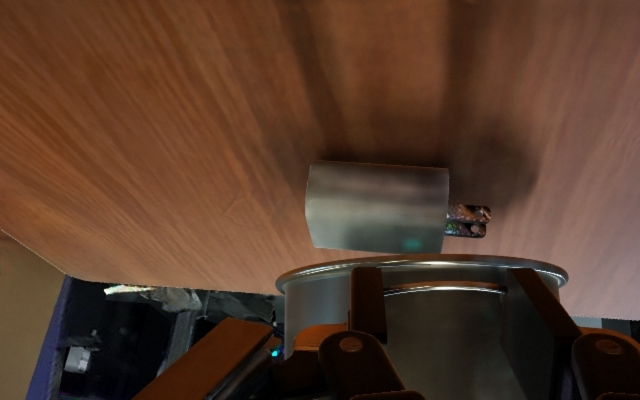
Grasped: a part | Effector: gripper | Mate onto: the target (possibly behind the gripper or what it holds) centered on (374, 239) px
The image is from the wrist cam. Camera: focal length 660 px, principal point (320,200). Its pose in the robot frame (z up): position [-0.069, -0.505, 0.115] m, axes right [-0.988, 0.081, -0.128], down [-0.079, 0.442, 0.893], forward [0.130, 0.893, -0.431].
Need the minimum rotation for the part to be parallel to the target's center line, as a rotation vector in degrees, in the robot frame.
[11, 7, 0]
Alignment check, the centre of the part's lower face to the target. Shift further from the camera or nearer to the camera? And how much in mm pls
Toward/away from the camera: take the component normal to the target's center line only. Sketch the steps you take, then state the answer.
Leading end at (417,280), target at (374,239)
Gap along the axis ≈ 14.3 mm
Pushed straight on, it lands at (419,241)
Its miss has a component of 1.8 px nearer to the camera
Scale that way ≈ 1.11 px/mm
Offset = 1.8 / 1.11 = 1.6 mm
Final answer: 1.6 mm further
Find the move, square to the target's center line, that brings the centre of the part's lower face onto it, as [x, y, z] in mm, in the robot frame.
[15.8, 1.5, 0.0]
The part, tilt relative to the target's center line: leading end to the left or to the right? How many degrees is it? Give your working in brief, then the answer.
Leading end at (417,280)
30 mm back along its center line: (421,372)
If it were straight, that would be at (411,369)
The difference has a component of 10.8 px to the right
At about 3.14 px/mm, that's 10.8 / 3.14 = 3.4 mm
Its back end leans asin(3.4 / 30) = 7° that way, so its leading end points to the left
Final answer: 7° left
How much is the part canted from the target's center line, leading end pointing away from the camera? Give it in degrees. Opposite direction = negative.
-11
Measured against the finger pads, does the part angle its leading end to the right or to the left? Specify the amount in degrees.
1° left
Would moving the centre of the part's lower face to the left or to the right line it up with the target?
Left
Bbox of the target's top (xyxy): [303, 216, 446, 260]
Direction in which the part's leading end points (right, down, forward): [0.00, -0.96, 0.27]
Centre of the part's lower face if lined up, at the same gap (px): (370,277)
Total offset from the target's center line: 15.8 mm
